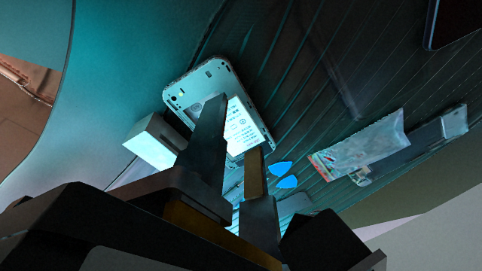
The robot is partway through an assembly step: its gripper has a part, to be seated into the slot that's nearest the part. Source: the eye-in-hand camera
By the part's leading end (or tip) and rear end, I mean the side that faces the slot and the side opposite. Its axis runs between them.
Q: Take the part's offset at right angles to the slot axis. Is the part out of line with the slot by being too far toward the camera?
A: Yes
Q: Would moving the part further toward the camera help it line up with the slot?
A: No
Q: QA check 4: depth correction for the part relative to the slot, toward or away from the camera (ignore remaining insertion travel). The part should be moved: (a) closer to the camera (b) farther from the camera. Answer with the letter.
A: b
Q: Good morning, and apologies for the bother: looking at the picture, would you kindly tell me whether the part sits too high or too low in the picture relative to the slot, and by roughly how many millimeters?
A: Too low, by 4 mm
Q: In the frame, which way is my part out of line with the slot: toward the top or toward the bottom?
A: bottom
